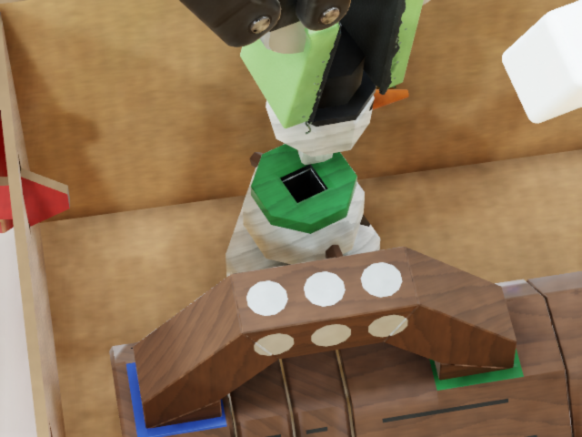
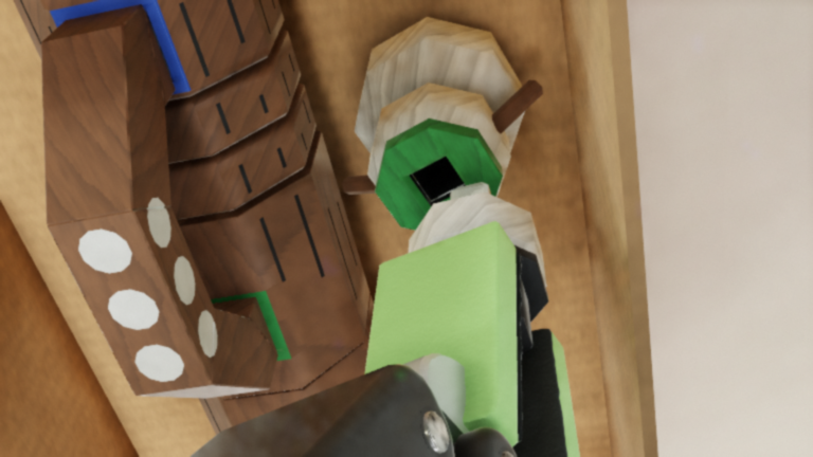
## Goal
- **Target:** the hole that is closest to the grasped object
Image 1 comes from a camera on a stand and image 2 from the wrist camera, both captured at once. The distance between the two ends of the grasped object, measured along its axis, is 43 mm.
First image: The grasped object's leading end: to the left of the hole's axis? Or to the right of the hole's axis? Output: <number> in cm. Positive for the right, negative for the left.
0.2
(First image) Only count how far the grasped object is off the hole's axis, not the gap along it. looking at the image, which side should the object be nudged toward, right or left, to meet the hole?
left
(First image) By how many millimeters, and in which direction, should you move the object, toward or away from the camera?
7 mm toward the camera
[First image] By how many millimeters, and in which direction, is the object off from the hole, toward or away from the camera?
7 mm away from the camera
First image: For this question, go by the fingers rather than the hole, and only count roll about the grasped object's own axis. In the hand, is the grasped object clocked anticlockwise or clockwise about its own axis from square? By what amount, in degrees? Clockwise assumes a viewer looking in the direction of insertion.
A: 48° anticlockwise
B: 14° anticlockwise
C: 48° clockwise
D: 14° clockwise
D
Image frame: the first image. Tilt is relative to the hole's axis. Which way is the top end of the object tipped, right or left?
It's tipped right.
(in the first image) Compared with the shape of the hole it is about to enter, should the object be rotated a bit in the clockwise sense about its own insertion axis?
No
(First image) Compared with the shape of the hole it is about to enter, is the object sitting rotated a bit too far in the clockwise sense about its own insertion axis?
Yes
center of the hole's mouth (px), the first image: [303, 180]
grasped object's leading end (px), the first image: [311, 155]
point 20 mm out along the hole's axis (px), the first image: [304, 133]
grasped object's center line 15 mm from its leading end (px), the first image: [317, 119]
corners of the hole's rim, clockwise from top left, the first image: [276, 174], [311, 157], [331, 186], [296, 203]
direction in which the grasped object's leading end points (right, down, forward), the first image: [-0.08, 0.56, 0.83]
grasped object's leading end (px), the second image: [473, 194]
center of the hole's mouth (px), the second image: [438, 184]
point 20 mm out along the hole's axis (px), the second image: [437, 238]
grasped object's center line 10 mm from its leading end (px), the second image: [474, 223]
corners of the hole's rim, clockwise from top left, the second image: [404, 177], [447, 155], [472, 192], [429, 213]
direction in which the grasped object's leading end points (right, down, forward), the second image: [0.04, -0.62, 0.79]
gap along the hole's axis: 0.1 cm
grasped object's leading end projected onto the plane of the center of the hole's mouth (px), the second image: [473, 192]
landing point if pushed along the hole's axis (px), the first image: [311, 156]
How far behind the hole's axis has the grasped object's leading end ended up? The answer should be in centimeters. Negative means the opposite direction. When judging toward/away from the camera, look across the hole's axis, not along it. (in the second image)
0.2
